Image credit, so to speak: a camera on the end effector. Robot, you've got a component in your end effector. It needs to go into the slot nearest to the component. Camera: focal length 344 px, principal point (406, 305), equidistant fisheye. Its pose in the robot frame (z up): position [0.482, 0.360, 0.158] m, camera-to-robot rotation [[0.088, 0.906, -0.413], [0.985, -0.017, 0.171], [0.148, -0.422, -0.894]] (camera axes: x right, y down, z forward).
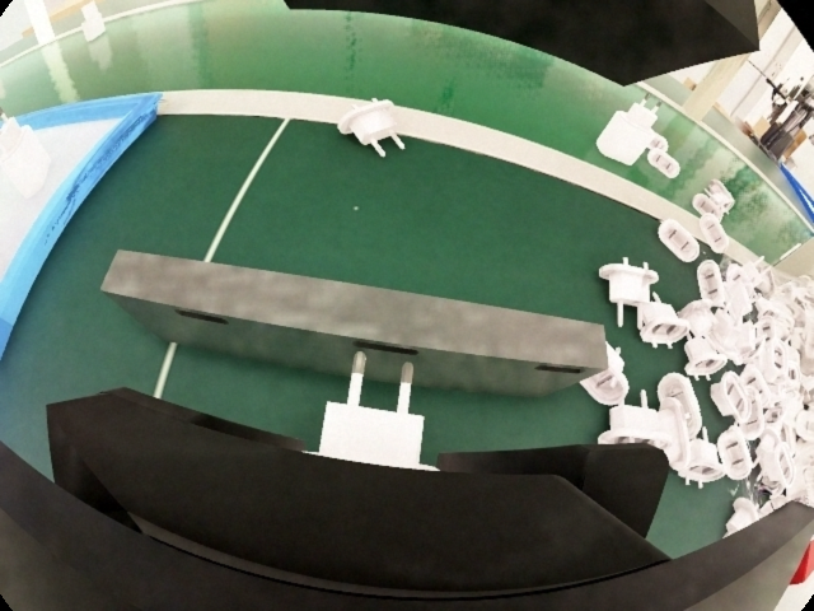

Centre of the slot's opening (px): (385, 348)
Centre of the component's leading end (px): (385, 357)
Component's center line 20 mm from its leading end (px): (377, 417)
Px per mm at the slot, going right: 3.0
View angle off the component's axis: 79°
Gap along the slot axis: 3.3 mm
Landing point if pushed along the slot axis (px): (386, 348)
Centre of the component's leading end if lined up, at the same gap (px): (384, 357)
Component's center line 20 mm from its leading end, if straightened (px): (378, 416)

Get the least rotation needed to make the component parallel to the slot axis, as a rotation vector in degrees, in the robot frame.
[-1, -6, 1]

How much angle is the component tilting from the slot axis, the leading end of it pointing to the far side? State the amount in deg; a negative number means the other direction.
-6

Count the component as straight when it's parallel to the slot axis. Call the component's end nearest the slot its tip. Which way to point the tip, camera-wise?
Away from the camera.

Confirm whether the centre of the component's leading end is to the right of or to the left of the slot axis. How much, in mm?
Right, 0.4 mm

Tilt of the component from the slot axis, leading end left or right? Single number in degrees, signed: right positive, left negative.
1

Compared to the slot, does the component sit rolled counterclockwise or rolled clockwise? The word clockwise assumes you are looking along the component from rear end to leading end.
Clockwise

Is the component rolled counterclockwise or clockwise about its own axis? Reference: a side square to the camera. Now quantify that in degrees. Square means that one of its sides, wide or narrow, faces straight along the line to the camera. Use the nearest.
Clockwise, 23°

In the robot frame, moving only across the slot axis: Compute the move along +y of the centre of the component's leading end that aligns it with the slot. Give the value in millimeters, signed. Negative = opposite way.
-0.4

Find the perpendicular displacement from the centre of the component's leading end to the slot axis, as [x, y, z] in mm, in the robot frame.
[-0.1, -0.4, -0.1]

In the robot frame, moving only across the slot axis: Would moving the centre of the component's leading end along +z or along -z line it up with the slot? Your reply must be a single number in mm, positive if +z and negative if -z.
-0.1

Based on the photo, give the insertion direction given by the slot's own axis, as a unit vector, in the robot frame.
[-0.98, 0.18, 0.00]

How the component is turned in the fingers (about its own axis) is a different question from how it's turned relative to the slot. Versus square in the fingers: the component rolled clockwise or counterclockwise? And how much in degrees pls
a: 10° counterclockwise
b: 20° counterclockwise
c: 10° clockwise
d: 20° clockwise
d
